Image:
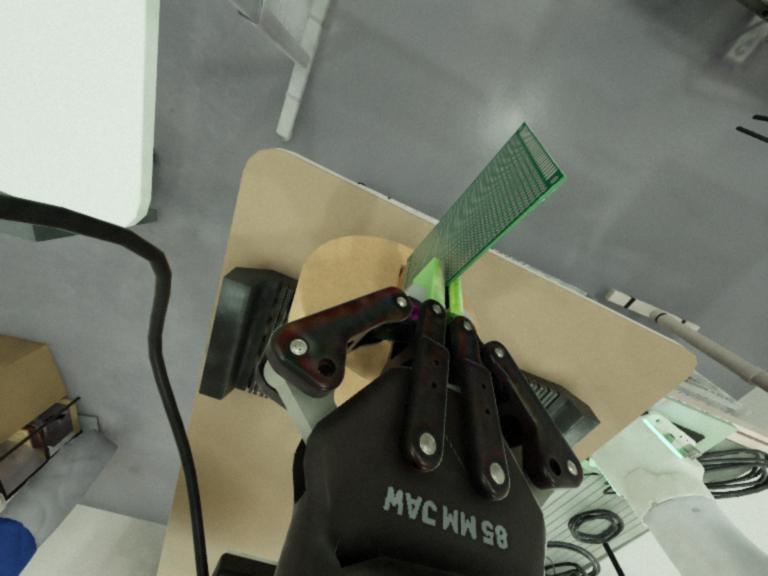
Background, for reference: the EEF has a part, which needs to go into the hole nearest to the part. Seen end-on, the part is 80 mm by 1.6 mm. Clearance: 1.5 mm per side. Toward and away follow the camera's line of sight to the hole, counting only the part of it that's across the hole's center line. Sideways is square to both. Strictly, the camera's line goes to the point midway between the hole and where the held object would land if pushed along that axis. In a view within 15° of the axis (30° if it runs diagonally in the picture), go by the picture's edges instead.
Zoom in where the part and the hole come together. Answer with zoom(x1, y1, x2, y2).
zoom(220, 30, 620, 430)
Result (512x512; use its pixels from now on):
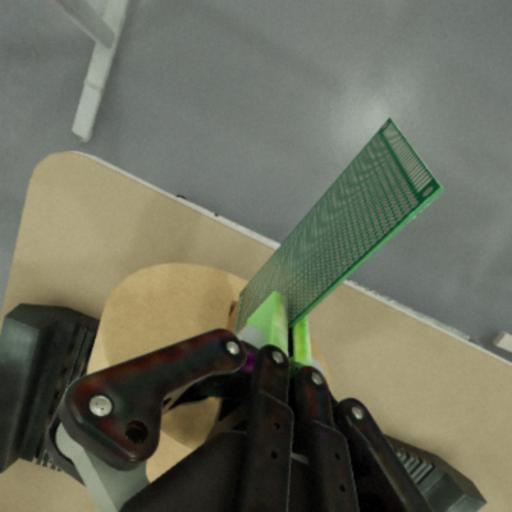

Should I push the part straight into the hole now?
Not yet. Tilt the part's rear end 8° left, pivoting on its leading end. Shift the part 2.8 mm closer to the camera. Then guide it straight in.

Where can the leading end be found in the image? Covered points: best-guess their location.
(232, 334)

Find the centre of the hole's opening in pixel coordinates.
(227, 343)

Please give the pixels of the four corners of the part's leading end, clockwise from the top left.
(239, 293), (241, 294), (223, 390), (220, 388)

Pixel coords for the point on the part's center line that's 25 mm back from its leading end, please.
(258, 308)

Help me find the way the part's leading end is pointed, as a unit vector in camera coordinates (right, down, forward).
[-0.49, 0.57, 0.65]

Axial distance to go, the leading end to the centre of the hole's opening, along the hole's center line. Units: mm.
5.3 mm

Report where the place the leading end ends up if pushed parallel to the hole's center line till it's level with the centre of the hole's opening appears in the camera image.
(228, 340)

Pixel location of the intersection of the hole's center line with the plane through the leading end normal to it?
(231, 337)

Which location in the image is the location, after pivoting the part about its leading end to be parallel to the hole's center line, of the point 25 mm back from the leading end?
(252, 304)

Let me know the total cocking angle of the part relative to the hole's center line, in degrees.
8
